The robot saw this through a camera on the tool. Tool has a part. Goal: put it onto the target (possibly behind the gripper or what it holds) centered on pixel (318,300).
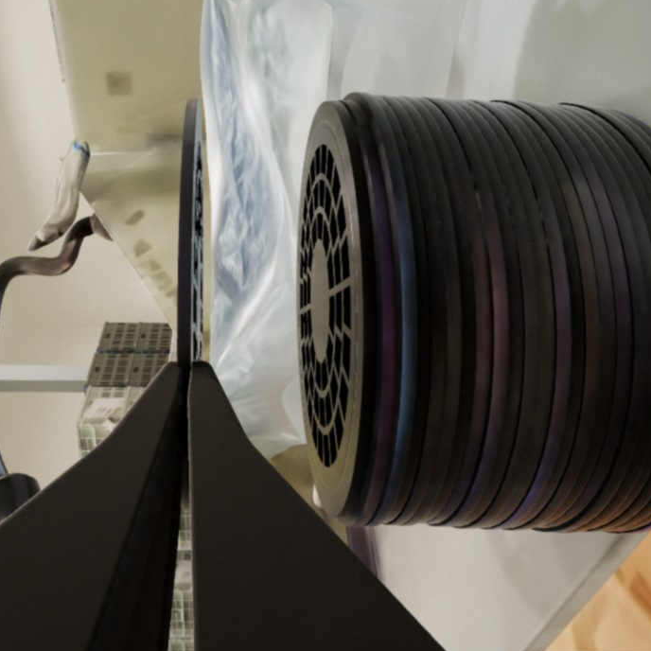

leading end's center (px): (199,296)
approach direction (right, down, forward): [1.00, 0.01, -0.01]
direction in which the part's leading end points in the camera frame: [1.00, 0.00, 0.01]
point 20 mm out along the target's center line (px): (240,299)
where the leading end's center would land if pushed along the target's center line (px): (318,296)

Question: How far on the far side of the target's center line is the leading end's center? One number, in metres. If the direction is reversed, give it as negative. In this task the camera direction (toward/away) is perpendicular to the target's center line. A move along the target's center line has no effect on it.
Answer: 0.0006

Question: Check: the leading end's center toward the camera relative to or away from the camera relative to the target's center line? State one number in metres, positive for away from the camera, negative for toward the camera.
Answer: 0.0006

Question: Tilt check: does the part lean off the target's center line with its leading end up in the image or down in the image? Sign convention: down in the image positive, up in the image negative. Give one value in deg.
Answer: -0.2

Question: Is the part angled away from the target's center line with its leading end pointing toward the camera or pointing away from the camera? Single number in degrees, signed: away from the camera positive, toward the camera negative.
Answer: 1.0

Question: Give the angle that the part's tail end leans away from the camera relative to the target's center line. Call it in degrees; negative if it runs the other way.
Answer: -1.0
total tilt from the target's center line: 1.0°
